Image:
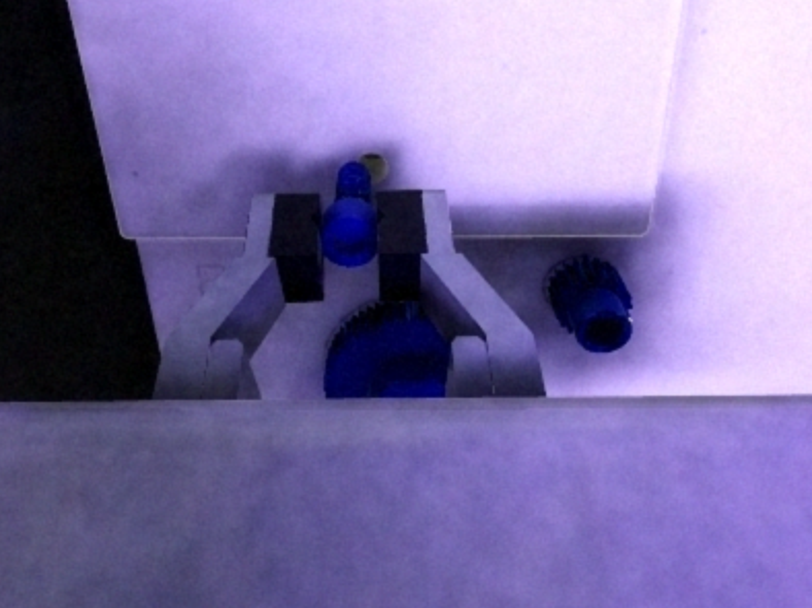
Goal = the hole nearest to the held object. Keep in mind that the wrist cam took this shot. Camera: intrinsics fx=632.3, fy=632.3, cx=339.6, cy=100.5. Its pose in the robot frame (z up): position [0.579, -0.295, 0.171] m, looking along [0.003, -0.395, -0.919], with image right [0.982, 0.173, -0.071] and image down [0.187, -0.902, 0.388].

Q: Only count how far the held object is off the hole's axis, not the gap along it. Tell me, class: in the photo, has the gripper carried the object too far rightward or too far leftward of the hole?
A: It has carried it too far leftward.

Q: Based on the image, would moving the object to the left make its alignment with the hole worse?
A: Yes

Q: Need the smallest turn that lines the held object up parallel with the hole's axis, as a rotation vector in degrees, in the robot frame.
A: [0, -1, 0]

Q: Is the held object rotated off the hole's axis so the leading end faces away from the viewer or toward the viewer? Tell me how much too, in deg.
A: 0°

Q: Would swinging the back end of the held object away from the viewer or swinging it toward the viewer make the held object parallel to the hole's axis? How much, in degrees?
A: 0°

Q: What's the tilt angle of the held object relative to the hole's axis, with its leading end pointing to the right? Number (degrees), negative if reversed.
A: -1

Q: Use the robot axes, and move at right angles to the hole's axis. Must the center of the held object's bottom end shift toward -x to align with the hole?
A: No

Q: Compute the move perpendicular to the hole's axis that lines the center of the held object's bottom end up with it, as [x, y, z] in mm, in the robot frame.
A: [4.8, -3.4, 0.0]

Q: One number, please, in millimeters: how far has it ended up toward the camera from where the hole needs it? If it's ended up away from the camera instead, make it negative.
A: +4.0 mm

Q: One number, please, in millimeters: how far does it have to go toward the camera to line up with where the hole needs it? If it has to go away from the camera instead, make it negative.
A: -4.0 mm

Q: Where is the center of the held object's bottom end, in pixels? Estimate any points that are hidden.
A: (354, 175)

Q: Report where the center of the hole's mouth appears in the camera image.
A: (371, 168)

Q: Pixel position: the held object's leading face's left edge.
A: (337, 174)

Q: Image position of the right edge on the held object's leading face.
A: (370, 177)

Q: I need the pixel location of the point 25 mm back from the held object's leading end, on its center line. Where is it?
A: (350, 233)

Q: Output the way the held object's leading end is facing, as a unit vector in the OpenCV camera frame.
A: [0.05, -0.39, 0.92]

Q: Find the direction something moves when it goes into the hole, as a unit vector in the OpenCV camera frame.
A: [0.07, -0.39, 0.92]

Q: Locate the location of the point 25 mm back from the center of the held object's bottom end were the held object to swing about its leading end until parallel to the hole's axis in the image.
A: (348, 233)

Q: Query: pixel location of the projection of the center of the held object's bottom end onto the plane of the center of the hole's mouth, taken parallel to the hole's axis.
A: (356, 154)

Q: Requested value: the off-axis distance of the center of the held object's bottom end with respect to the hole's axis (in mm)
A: 5.9 mm
